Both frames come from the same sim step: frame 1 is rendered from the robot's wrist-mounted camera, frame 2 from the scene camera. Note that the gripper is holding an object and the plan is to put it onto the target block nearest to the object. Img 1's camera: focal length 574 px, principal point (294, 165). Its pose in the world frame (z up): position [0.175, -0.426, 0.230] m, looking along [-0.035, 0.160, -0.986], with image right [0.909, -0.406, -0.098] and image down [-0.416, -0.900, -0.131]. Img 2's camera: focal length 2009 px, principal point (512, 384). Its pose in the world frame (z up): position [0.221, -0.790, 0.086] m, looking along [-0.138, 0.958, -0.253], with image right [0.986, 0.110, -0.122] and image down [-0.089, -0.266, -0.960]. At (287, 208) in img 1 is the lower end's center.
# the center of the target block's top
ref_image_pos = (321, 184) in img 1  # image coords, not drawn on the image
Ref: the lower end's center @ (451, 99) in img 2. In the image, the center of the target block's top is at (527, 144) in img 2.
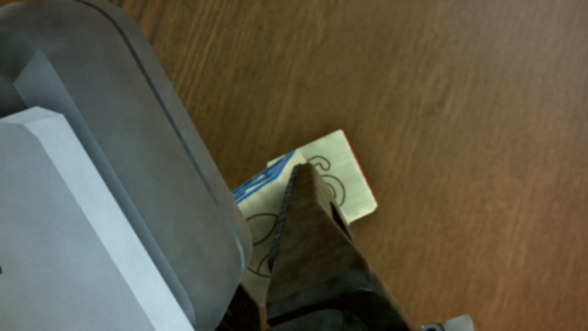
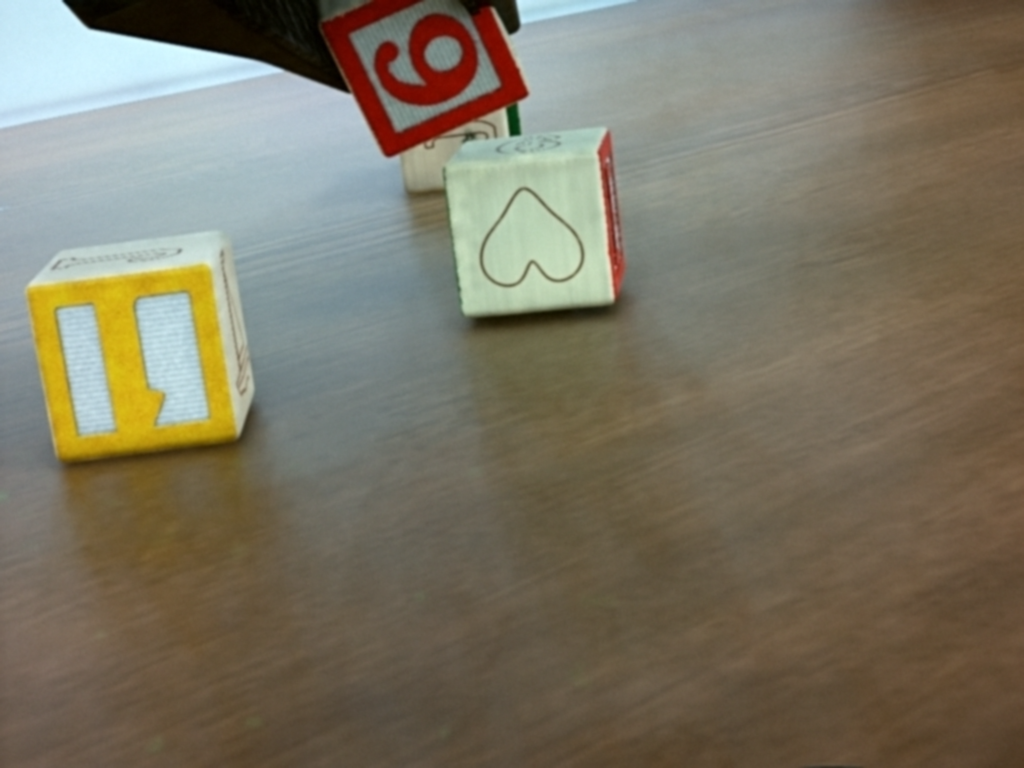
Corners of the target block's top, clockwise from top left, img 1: (264, 163), (342, 127), (379, 205), (299, 241)
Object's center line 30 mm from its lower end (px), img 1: (268, 245)
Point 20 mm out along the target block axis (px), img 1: (317, 177)
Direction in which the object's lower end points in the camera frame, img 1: [0.17, -0.28, 0.95]
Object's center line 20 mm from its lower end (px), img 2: (408, 9)
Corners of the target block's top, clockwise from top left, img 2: (462, 141), (609, 125), (599, 148), (440, 165)
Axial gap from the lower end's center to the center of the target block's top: 10.7 mm
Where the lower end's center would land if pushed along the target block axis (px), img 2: (458, 154)
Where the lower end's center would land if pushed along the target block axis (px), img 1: (291, 210)
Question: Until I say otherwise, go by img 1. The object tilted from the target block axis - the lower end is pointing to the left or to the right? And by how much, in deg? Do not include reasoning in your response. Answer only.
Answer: Right, 4.6 degrees
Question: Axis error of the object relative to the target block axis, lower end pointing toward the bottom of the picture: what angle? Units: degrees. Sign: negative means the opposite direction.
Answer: -23.4
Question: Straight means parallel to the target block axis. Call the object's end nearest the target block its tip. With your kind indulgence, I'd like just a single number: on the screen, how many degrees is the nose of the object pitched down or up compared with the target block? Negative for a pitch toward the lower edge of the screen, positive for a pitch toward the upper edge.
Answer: +23.4°
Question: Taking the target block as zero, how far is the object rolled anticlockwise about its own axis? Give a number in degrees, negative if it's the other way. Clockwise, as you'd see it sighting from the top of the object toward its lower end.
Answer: 9.3
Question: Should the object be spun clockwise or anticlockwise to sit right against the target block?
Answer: clockwise
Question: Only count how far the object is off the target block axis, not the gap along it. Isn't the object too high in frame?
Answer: No
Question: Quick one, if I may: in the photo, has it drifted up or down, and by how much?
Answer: Down, 9.0 mm
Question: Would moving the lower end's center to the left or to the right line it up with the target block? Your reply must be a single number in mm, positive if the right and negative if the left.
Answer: 10.4
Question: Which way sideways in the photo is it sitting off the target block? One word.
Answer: left
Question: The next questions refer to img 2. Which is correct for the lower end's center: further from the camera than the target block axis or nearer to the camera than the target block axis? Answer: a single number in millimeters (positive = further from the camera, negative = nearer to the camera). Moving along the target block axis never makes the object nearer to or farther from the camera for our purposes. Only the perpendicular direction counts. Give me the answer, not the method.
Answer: -2.1
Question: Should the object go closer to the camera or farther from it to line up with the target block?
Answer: Farther
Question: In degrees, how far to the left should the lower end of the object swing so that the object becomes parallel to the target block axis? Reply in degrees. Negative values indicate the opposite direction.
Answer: 16.2
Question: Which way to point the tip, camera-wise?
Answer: Toward the camera.
